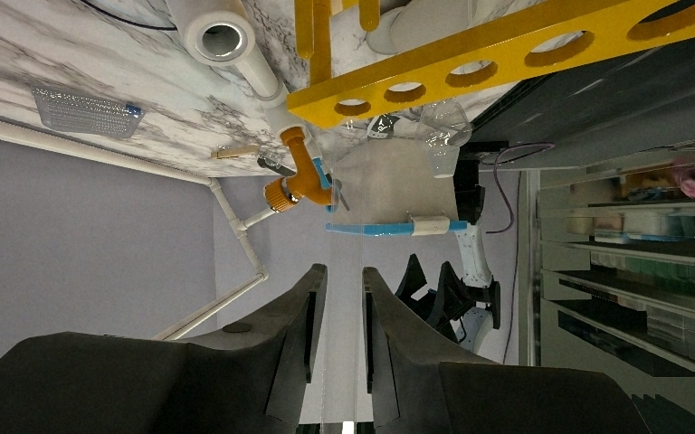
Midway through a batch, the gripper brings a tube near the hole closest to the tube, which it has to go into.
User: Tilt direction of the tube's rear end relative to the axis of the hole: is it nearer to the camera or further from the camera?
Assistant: Nearer
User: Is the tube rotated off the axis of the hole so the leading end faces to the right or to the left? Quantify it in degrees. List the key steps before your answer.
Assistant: Leading end at [351, 118]
50 mm back along its center line: [348, 200]
If it were straight, that would be at [354, 201]
The difference has a component of 6.1 px to the left
At about 1.69 px/mm, that's 6.1 / 1.69 = 3.6 mm
Its rear end leans asin(3.6 / 50) = 4° that way, so its leading end points to the right
Answer: Right, 4°
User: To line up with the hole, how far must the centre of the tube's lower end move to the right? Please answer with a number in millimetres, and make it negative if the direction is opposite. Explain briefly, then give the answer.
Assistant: Leading end at [351, 118], hole at [352, 108]
Gap along the axis ≈ 6.1 mm
Pushed straight in, it lands at [351, 108]
Its miss has a component of 1.2 px to the left
Scale that way ≈ 1.66 px/mm
Offset = 1.2 / 1.66 = 0.7 mm
Answer: 0.7
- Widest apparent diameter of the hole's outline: 37 px
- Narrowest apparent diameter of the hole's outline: 16 px
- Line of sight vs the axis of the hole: 66°
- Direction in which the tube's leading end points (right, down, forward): [0.04, -1.00, 0.09]
